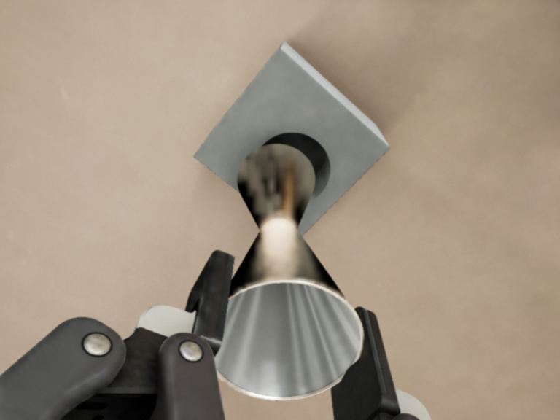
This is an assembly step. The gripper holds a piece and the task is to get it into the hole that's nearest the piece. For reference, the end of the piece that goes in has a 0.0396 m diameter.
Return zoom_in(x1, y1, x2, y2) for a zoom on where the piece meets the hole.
zoom_in(140, 80, 440, 380)
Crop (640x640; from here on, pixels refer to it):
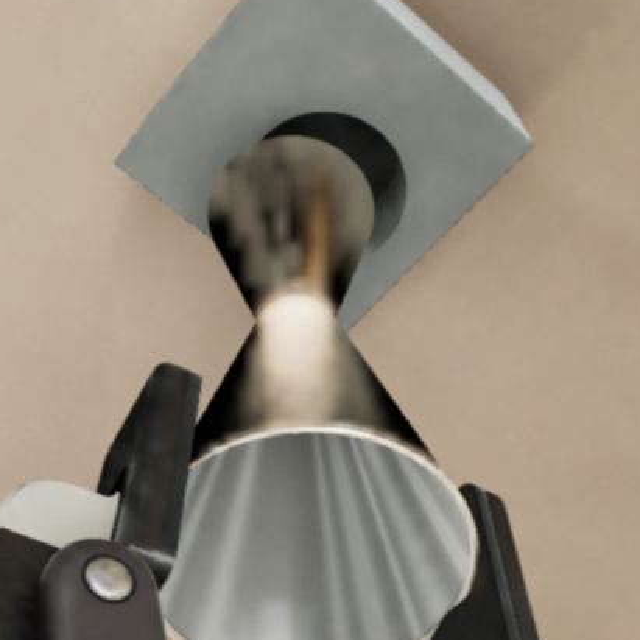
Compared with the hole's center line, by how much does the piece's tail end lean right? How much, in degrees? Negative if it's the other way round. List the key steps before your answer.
Leading end at (291, 214)
50 mm back along its center line: (295, 321)
If it were straight, that would be at (278, 305)
The difference has a component of 19.0 px right
At about 5.2 px/mm, that's 19.0 / 5.2 = 3.7 mm
Its tail end leans asin(3.7 / 50) = 4° that way, so its leading end points left
Final answer: 4
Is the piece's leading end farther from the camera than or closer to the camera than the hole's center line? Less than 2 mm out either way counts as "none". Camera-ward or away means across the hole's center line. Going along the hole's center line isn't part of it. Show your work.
Leading end at (291, 214), hole at (324, 192)
Gap along the axis ≈ 15.8 mm
Pushed straight in, it lands at (294, 192)
Its miss has a component of 3.2 px farther from the camera
Scale that way ≈ 3.75 px/mm
Offset = 3.2 / 3.75 = 0.9 mm
Final answer: none
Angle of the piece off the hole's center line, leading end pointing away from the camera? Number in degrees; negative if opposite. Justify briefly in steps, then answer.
Leading end at (291, 214)
50 mm back along its center line: (295, 321)
If it were straight, that would be at (278, 305)
The difference has a component of 14.8 px farther from the camera
At about 4.66 px/mm, that's 14.8 / 4.66 = 3.2 mm
Its tail end leans asin(3.2 / 50) = 4° that way, so its leading end points closer to the camera
Final answer: -4
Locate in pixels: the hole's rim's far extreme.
(316, 266)
